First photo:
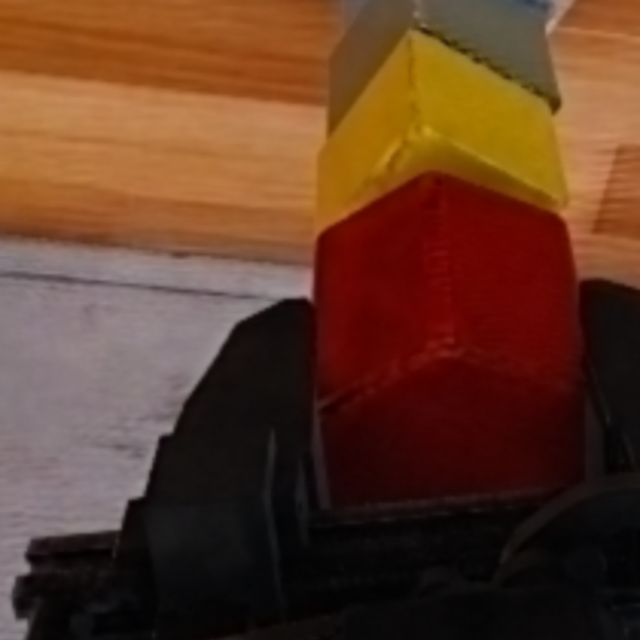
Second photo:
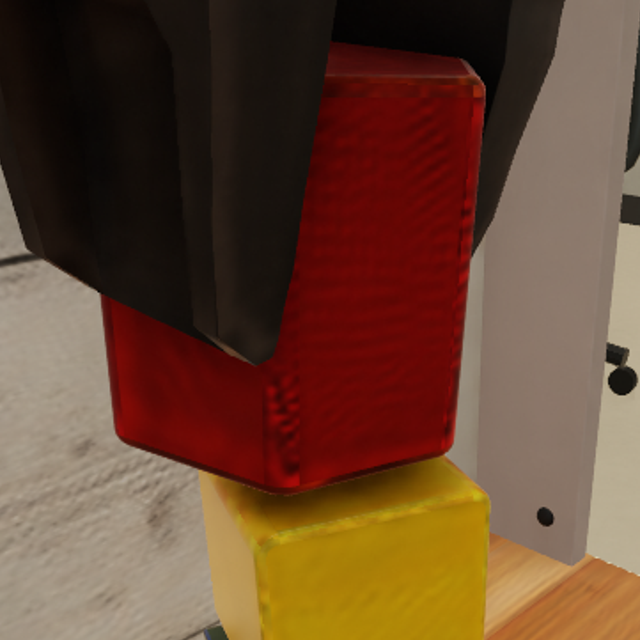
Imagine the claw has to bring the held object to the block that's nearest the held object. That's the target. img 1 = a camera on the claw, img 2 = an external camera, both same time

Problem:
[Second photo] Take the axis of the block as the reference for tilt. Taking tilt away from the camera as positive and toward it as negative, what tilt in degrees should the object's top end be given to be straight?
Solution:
+2°
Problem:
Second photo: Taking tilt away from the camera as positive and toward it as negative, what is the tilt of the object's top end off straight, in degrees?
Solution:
-2°
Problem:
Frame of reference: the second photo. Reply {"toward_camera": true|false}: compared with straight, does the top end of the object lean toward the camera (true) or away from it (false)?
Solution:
{"toward_camera": true}
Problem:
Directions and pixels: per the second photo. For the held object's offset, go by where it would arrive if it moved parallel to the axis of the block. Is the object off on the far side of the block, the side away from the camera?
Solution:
Yes
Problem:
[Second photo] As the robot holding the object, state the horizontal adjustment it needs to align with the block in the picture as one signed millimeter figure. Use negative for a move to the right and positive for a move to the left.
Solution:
-4.8 mm
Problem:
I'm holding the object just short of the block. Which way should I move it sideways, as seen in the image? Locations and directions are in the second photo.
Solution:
Right.
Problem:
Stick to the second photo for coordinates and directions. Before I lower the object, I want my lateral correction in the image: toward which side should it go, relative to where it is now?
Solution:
The right.
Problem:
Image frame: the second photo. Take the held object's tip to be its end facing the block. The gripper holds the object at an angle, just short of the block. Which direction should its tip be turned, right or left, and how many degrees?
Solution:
Right, 3 degrees
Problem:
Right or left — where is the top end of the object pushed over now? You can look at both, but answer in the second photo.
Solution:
It is pushed over to the right.
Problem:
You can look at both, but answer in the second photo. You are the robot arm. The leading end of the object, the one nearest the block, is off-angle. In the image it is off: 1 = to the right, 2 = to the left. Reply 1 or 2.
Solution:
2
